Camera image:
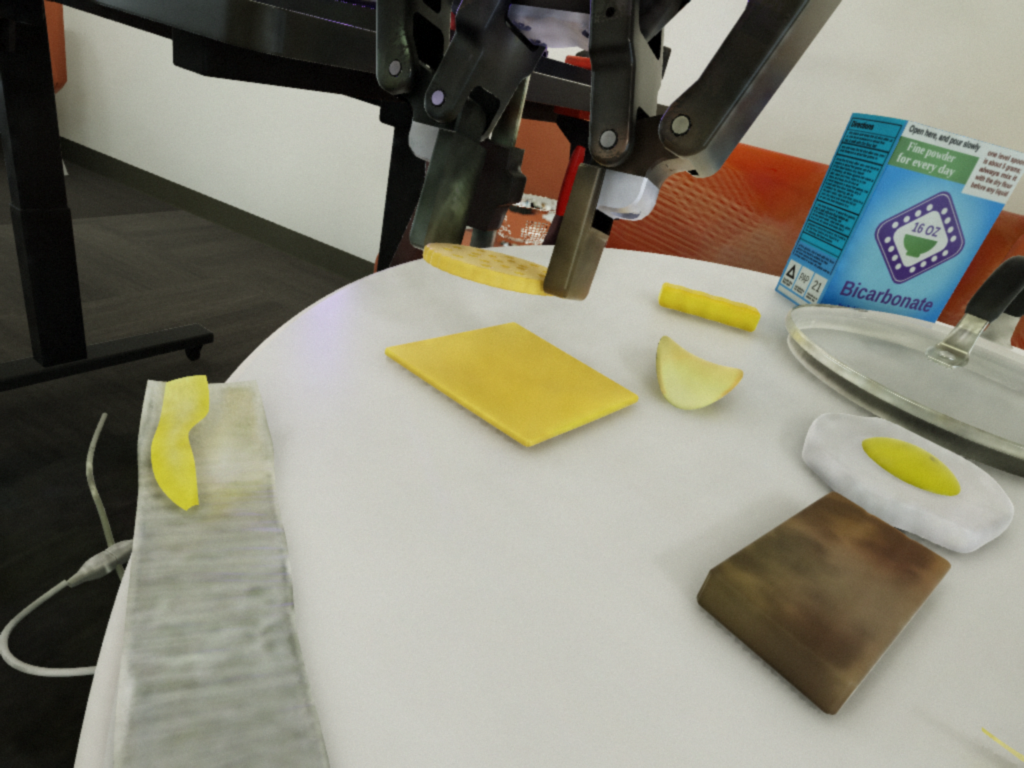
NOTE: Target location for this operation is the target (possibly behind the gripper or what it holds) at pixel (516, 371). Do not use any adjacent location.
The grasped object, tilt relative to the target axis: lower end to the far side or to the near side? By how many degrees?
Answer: near side, 8.3 degrees

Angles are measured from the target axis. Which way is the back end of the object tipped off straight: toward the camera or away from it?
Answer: The back end is tipped away from the camera.

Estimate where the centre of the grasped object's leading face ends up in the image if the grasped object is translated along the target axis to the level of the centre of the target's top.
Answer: (476, 359)

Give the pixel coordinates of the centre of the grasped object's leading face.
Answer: (495, 274)

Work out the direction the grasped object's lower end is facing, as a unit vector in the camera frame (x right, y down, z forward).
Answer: [-0.24, 0.92, 0.31]

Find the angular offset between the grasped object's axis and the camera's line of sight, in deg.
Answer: 81.2 degrees

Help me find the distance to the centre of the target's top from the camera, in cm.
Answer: 20.9 cm

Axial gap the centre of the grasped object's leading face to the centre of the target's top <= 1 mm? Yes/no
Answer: no

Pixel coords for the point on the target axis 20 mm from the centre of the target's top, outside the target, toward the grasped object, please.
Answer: (531, 318)

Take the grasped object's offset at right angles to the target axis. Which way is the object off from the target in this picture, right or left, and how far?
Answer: Left, 14.7 mm

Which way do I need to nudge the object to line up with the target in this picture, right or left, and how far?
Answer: Right, 14.7 mm
